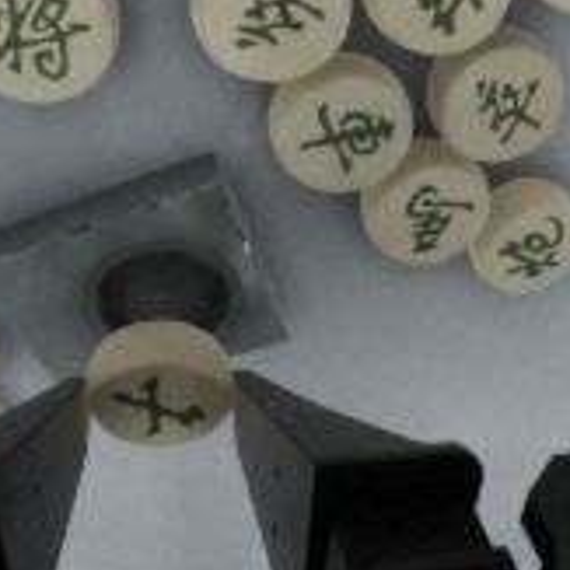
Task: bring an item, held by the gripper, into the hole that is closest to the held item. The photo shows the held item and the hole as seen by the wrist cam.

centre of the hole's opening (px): x=162, y=302
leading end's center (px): x=159, y=366
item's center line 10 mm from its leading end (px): x=159, y=397
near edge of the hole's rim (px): x=162, y=251
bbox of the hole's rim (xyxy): [95, 251, 230, 348]
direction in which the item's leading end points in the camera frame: [0.02, -0.70, 0.72]
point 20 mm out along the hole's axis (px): x=163, y=355
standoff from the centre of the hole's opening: 28.6 mm
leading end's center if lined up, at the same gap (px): x=163, y=379

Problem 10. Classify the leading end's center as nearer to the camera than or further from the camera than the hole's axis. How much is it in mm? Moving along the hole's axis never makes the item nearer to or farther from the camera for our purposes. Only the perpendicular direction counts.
nearer, 5.2 mm

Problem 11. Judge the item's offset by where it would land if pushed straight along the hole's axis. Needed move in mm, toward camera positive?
-5.2 mm

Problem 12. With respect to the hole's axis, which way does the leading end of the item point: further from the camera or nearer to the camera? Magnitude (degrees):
nearer, 1 degree

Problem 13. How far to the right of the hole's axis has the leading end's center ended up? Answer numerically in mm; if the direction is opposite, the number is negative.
-1.0
